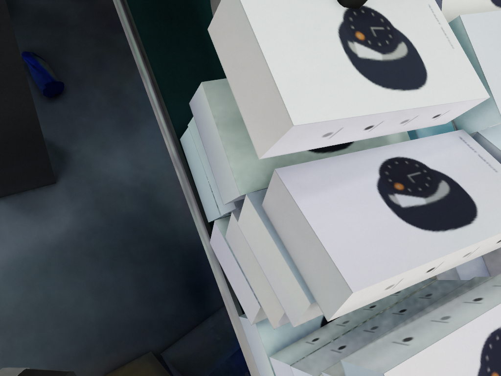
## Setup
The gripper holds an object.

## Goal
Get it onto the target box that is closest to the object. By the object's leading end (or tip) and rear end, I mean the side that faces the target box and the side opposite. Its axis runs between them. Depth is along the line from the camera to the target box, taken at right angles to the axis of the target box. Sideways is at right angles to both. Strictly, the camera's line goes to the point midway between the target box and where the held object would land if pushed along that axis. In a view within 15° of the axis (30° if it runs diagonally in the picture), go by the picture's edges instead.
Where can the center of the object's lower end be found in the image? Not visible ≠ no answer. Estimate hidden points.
(342, 83)
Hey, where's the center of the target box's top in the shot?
(318, 116)
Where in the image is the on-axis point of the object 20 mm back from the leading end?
(363, 62)
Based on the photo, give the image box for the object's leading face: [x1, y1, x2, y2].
[207, 29, 445, 159]
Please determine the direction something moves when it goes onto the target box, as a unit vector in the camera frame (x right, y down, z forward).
[-0.39, 0.21, 0.90]
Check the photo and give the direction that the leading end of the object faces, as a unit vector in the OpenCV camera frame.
[-0.42, 0.37, 0.83]
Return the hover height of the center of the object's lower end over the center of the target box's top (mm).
44
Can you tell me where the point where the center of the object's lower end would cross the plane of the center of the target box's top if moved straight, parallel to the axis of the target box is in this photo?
(306, 110)
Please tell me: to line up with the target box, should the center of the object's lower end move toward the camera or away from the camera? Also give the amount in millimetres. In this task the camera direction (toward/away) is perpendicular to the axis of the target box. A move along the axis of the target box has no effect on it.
6 mm away
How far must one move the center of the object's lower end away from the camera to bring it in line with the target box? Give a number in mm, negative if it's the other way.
6
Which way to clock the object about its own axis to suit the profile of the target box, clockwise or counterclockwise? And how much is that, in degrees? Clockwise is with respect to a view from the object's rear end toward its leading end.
2° counterclockwise
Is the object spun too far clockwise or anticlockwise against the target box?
clockwise
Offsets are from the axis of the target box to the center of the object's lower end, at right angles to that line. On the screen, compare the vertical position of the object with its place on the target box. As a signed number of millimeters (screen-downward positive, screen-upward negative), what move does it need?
+9 mm
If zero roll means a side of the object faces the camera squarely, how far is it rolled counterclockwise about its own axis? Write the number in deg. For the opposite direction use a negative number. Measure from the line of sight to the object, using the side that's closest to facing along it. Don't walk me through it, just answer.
-27
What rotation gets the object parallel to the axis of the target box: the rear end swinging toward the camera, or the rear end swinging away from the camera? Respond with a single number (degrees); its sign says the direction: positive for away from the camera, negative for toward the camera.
-8
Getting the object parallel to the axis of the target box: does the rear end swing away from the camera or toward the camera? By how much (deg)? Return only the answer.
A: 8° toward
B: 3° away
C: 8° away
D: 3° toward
A
